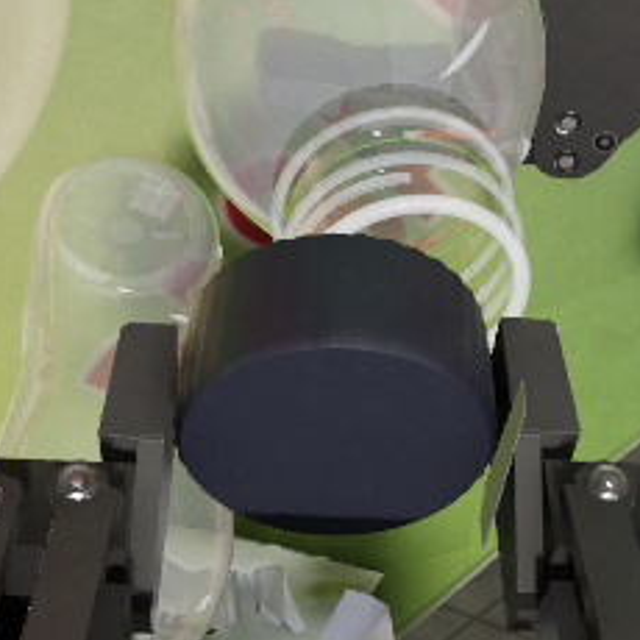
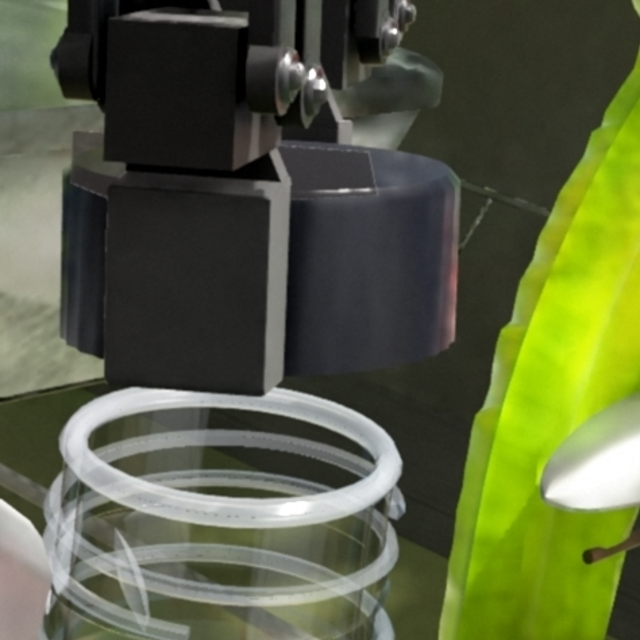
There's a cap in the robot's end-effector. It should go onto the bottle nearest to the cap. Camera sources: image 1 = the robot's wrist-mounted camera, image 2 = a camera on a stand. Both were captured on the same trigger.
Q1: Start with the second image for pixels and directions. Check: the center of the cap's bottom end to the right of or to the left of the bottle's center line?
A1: right
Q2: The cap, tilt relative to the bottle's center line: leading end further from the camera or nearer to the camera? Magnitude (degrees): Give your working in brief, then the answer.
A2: Leading end at [260, 332]
10 mm back along its center line: [263, 237]
If it were straight, that would be at [271, 240]
The difference has a component of 2.7 px further from the camera
At about 2.64 px/mm, that's 2.7 / 2.64 = 1.0 mm
Its rear end leans asin(1.0 / 10) = 6° that way, so its leading end points nearer to the camera
So: nearer, 6°
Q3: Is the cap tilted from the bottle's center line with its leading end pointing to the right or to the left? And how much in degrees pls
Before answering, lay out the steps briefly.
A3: Leading end at [260, 332]
10 mm back along its center line: [263, 237]
If it were straight, that would be at [271, 240]
The difference has a component of 8.4 px to the left
At about 9.84 px/mm, that's 8.4 / 9.84 = 0.9 mm
Its rear end leans asin(0.9 / 10) = 5° that way, so its leading end points to the right
So: right, 5°
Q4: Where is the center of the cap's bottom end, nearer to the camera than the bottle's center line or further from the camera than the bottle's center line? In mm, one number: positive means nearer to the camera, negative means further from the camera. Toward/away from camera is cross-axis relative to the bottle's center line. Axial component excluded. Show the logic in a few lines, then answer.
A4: The second image: leading end at [260, 332], bottle at [235, 437]
The first image: leading end at [335, 344], bottle at [411, 301]
Let g be the gap along the axis, d the offset away from the second image's camera, and s the offset to the right in the second image
s ≈ 1.3 mm
In the second image it looks 11.1 mm out along the axis: 0.93 g + 0.36 d = 11.1
In the first image it looks -11.1 mm across the axis (right is positive): -1.0 d + 0.06 s = -11.1
Solving: g = 7.6 mm, d = 11.2 mm
So: -11.2
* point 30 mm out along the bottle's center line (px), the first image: [445, 461]
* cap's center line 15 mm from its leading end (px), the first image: [334, 433]
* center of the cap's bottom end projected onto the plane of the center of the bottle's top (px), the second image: [252, 400]
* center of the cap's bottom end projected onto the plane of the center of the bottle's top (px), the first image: [330, 308]
